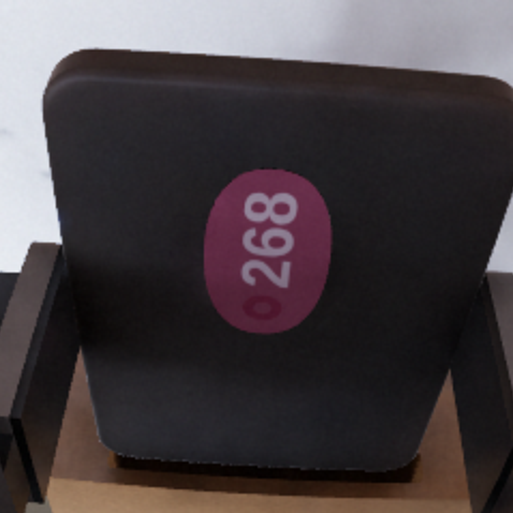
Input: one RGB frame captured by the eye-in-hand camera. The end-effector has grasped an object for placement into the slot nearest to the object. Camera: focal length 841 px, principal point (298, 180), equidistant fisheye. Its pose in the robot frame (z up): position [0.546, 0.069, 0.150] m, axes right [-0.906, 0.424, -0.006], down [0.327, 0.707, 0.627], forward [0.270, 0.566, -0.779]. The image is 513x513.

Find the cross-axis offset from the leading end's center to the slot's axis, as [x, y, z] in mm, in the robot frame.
[-1.7, 0.9, 0.6]
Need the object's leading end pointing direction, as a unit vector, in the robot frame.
[0.49, 0.87, -0.06]
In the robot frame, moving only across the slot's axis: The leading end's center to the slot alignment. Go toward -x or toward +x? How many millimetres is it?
-x, 1.7 mm
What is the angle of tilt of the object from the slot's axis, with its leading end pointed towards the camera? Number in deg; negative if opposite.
-3
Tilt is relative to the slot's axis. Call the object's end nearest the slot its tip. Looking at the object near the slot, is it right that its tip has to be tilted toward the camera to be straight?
Yes
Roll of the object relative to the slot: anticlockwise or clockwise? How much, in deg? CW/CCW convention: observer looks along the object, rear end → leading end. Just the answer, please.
0°
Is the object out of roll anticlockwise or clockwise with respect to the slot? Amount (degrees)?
0°
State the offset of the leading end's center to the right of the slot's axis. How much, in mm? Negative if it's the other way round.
-1.9
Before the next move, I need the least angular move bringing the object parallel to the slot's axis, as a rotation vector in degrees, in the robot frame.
[3, -2, 0]
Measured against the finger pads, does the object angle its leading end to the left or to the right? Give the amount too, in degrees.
0°
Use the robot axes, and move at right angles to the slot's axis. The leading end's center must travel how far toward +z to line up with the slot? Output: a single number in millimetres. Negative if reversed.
0.6
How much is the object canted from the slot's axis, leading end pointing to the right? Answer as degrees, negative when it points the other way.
0
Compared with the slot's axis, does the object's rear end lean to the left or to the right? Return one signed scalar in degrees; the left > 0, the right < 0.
0
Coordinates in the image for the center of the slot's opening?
(266, 462)
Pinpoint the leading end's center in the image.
(257, 454)
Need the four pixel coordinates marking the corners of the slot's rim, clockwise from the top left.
(112, 435), (420, 451), (423, 483), (106, 467)
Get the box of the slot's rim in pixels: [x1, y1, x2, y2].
[106, 435, 423, 483]
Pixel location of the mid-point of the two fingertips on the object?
(270, 299)
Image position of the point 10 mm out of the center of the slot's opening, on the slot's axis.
(268, 437)
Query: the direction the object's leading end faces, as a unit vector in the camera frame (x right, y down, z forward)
[-0.08, 0.74, 0.67]
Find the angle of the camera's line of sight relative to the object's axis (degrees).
29°
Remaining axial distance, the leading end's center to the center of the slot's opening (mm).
2.0 mm
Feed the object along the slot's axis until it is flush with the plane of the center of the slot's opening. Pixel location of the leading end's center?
(257, 459)
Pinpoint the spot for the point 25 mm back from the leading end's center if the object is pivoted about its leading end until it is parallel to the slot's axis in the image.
(262, 384)
